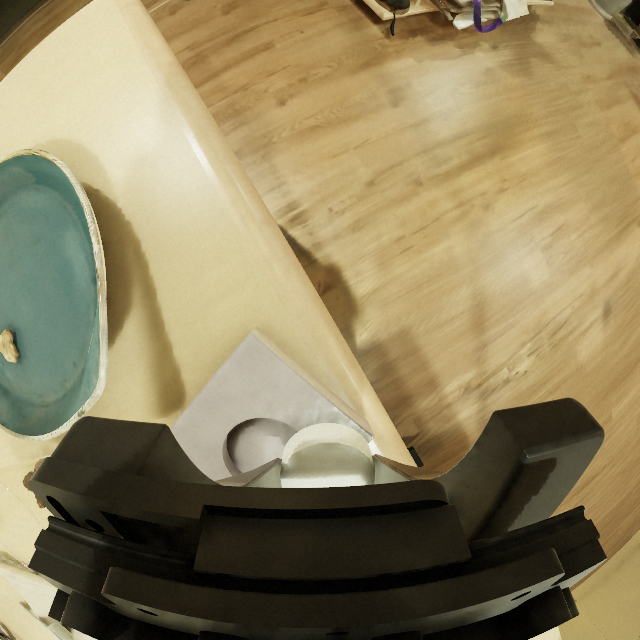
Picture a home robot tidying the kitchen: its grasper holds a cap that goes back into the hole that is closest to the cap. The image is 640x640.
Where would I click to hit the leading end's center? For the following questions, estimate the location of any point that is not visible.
[327, 460]
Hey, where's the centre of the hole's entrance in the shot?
[265, 457]
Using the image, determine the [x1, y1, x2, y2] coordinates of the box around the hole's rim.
[222, 417, 309, 492]
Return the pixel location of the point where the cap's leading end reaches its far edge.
[323, 492]
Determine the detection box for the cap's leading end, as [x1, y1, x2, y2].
[282, 422, 370, 492]
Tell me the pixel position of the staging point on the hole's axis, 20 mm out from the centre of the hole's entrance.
[260, 477]
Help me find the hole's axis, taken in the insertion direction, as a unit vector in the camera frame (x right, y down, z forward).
[-0.04, -0.11, 0.99]
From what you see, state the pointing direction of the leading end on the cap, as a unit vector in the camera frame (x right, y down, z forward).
[-0.01, -0.20, 0.98]
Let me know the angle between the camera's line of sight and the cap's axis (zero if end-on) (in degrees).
36
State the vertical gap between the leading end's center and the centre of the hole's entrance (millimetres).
8
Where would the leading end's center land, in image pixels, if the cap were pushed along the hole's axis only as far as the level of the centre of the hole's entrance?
[326, 452]
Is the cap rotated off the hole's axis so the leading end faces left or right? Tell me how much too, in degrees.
1° right
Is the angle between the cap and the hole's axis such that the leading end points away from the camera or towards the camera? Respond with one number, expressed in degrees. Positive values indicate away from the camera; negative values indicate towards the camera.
-5
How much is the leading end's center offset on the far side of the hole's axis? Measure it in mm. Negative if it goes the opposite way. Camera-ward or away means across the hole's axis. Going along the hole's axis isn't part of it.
-6
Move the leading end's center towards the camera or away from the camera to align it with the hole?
away
